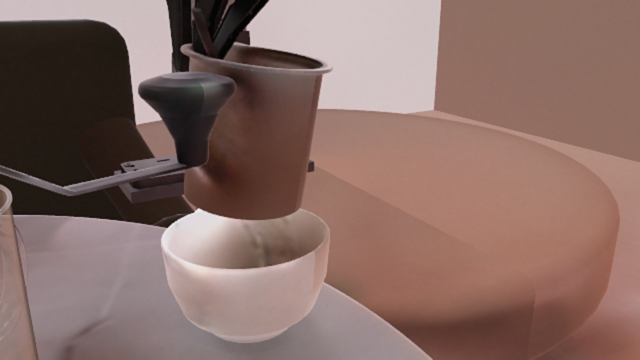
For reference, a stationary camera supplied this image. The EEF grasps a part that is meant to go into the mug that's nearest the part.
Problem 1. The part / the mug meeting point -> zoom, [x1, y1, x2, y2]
[80, 0, 430, 350]
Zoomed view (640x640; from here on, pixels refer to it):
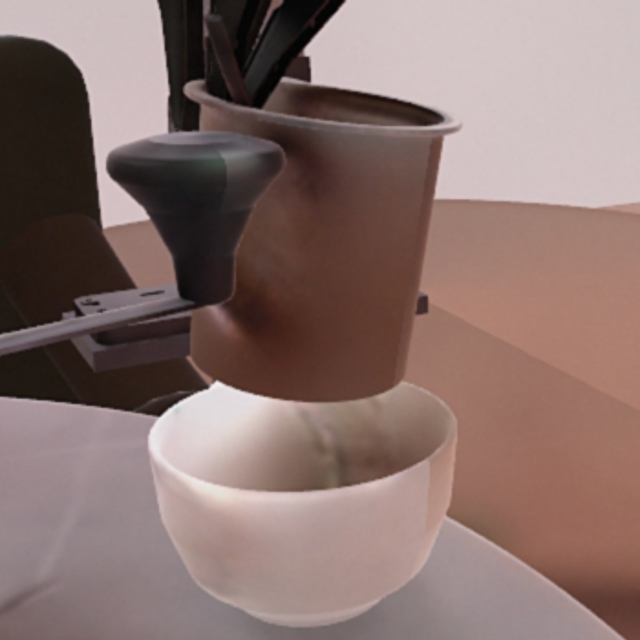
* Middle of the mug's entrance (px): (305, 424)
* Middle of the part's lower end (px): (299, 358)
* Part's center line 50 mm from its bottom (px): (315, 211)
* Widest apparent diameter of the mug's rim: 293 px
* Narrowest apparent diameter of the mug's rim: 117 px
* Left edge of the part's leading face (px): (190, 349)
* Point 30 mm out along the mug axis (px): (301, 339)
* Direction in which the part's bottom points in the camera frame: [-0.14, 0.93, 0.33]
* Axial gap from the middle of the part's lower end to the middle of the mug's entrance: 21.8 mm
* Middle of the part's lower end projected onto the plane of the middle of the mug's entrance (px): (302, 419)
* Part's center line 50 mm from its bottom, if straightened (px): (293, 209)

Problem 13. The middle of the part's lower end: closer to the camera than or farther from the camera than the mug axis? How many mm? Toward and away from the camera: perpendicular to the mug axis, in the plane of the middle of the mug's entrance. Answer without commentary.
Farther, 4.2 mm

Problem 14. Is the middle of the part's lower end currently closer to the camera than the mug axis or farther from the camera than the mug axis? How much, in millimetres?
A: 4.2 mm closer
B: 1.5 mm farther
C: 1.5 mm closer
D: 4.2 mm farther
D

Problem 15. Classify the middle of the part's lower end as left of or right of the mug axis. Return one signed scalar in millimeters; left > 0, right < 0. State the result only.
0.8

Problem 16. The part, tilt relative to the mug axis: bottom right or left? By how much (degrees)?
Left, 8°

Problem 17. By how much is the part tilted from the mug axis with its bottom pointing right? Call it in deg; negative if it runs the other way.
-8

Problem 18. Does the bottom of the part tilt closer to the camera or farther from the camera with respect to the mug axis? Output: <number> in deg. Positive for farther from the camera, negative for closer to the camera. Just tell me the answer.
2

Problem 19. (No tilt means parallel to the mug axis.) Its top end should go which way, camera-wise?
Away from the camera.
